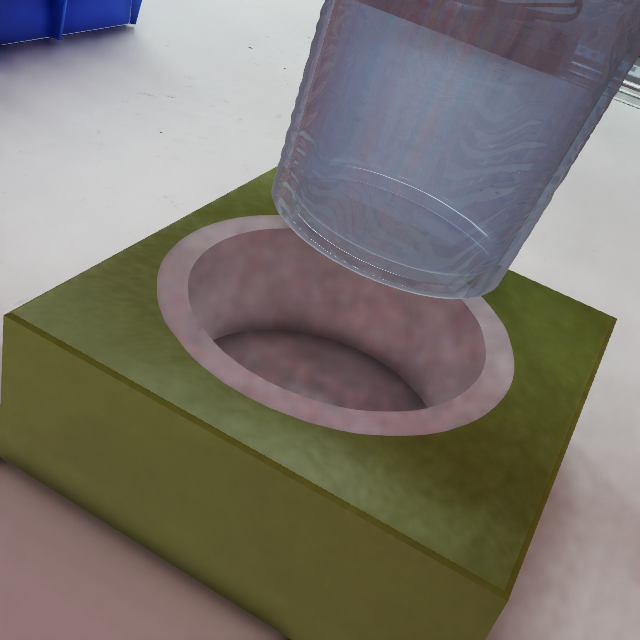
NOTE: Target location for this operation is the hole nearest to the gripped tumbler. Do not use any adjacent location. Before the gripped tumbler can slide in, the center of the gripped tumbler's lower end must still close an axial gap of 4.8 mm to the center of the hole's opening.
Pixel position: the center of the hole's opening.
(340, 307)
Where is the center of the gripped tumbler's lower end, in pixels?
(386, 232)
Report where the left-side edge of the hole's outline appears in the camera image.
(195, 261)
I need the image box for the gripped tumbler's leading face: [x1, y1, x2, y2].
[270, 174, 498, 302]
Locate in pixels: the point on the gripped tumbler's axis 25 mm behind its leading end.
(421, 150)
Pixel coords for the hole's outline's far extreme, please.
(363, 240)
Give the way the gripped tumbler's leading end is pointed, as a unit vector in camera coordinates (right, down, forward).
[-0.33, 0.81, 0.48]
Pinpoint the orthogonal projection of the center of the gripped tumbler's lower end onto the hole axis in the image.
(345, 291)
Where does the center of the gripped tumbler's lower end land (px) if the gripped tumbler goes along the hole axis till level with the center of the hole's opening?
(381, 247)
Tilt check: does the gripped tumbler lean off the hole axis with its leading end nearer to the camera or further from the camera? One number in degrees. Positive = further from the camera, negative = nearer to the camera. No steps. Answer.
-5
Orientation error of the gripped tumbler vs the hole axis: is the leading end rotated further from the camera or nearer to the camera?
Nearer
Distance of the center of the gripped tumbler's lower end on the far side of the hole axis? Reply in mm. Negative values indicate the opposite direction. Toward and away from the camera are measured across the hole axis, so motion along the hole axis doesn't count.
36
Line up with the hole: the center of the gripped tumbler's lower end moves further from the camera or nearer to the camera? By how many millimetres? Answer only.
36 mm nearer
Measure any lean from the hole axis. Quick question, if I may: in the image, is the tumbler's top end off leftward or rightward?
It is off 5° rightward.
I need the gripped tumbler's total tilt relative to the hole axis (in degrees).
7
